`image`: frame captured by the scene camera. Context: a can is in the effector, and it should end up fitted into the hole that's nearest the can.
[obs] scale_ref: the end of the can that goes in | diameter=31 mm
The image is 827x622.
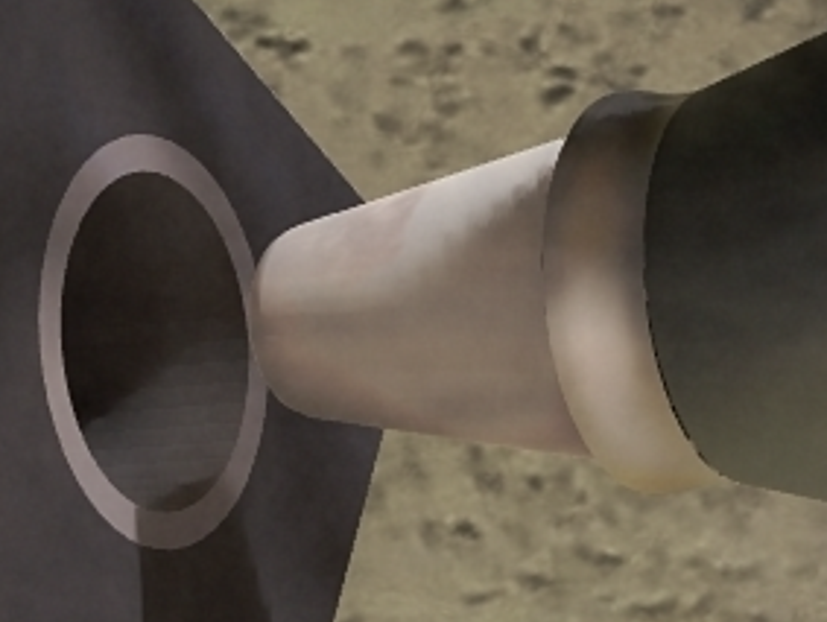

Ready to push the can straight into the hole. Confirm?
Yes. It's lined up and straight, so slide it straight in.
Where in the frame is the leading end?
[281, 324]
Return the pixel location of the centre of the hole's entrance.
[157, 341]
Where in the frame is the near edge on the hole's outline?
[61, 350]
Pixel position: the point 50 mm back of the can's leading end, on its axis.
[758, 283]
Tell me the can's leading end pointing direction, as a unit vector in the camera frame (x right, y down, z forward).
[-0.85, 0.05, 0.53]
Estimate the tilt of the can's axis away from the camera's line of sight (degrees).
60 degrees
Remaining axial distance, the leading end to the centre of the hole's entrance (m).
0.0143 m
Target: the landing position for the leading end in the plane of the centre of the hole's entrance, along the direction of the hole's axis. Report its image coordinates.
[156, 334]
